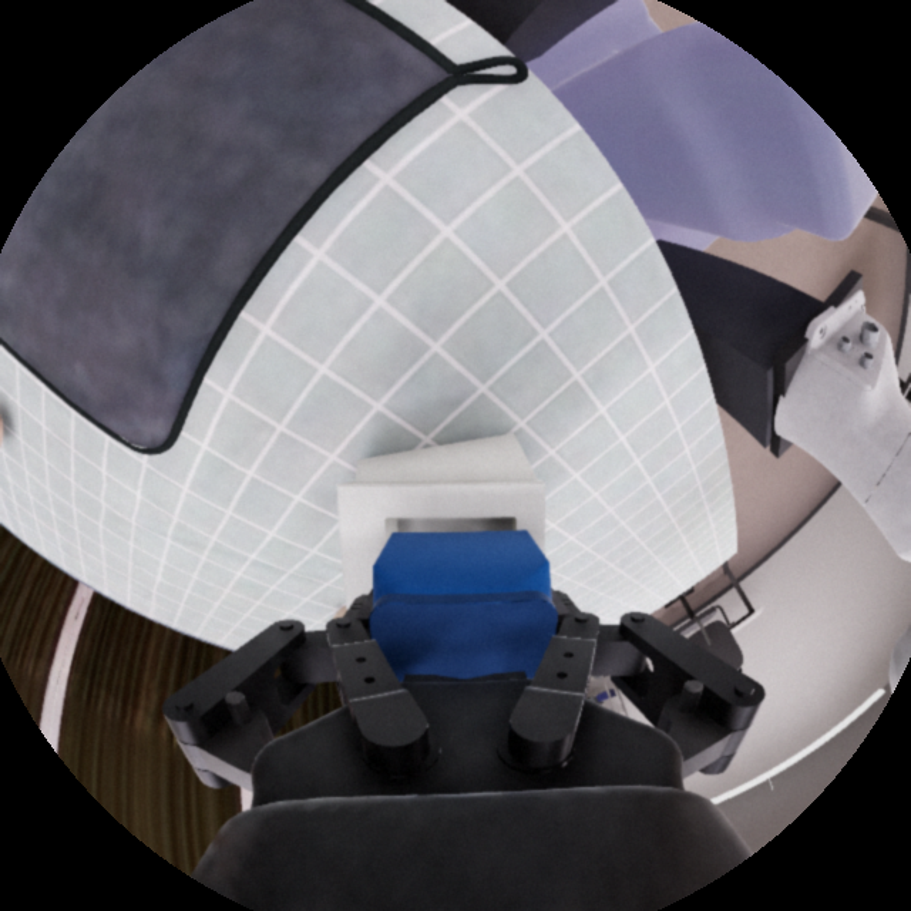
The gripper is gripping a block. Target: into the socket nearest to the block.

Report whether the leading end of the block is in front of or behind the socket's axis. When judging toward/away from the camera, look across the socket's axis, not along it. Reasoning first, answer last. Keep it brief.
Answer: Leading end at [460, 593], socket at [450, 580]
Gap along the axis ≈ 9.6 mm
Pushed straight in, it lands at [462, 585]
Its miss has a component of 2.4 px away from the viewer
Scale that way ≈ 1.83 px/mm
Offset = 2.4 / 1.83 = 1.3 mm
So: behind
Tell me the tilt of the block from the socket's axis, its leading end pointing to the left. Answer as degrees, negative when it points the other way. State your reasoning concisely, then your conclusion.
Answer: Leading end at [460, 593]
50 mm back along its center line: [463, 657]
If it were straight, that would be at [449, 647]
The difference has a component of 16.2 px to the right
At about 2.94 px/mm, that's 16.2 / 2.94 = 5.5 mm
Its tail end leans asin(5.5 / 50) = 6° that way, so its leading end points to the left
So: 6
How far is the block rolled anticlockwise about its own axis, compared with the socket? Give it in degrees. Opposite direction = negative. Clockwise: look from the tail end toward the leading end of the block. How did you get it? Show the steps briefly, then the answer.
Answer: Across its leading end, its midline runs from [395, 592] to [525, 590]
Matched to the socket, that would run from [395, 593] to [525, 589]
So it's rolled about 1° clockwise
So: -1
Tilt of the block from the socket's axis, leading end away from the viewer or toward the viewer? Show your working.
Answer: Leading end at [460, 593]
50 mm back along its center line: [463, 657]
If it were straight, that would be at [449, 647]
The difference has a component of 7.7 px away from the viewer
At about 2.36 px/mm, that's 7.7 / 2.36 = 3.3 mm
Its tail end leans asin(3.3 / 50) = 4° that way, so its leading end points toward the viewer
So: toward
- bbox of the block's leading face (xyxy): [391, 529, 528, 644]
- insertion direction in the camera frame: [0.09, 0.01, 1.00]
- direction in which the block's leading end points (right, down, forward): [0.00, -0.08, 1.00]
